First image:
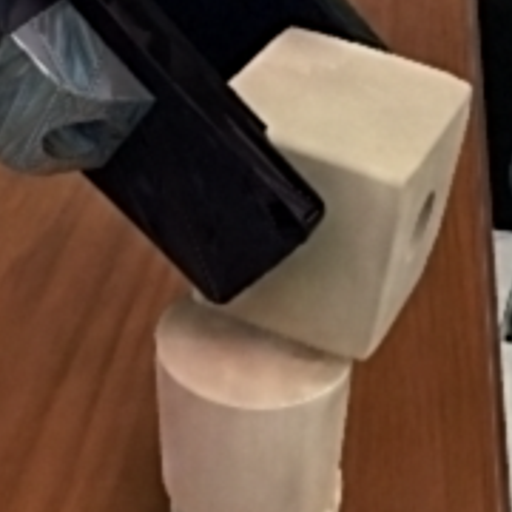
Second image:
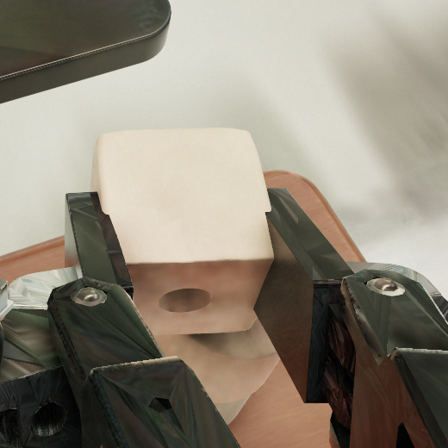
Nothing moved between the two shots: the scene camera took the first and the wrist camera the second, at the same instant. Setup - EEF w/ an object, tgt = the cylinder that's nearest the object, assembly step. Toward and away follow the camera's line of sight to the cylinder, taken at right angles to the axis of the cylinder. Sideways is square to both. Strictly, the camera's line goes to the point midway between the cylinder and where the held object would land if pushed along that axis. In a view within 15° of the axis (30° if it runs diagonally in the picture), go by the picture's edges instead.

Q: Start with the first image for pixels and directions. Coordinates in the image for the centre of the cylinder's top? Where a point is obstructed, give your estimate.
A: (255, 337)
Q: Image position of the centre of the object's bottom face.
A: (315, 280)
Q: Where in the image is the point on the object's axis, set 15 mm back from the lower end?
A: (328, 194)
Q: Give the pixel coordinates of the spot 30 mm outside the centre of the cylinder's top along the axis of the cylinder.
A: (266, 147)
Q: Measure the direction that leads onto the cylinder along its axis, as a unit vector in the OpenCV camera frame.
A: [-0.08, 0.65, 0.75]
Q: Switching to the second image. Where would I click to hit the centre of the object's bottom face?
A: (165, 270)
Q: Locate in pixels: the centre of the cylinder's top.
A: (235, 288)
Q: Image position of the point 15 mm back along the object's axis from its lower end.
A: (174, 233)
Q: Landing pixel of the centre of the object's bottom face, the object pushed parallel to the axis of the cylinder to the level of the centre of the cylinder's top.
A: (164, 274)
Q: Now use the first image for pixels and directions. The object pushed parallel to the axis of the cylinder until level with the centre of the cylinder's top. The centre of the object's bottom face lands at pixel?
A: (314, 291)
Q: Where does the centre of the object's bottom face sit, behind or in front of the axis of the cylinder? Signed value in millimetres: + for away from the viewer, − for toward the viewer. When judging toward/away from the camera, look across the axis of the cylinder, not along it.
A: +11.9
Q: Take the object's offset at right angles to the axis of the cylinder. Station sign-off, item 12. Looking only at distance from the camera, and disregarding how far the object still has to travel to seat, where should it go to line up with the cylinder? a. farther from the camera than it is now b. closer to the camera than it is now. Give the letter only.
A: b
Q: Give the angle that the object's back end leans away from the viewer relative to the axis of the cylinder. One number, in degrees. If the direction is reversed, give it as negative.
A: -1
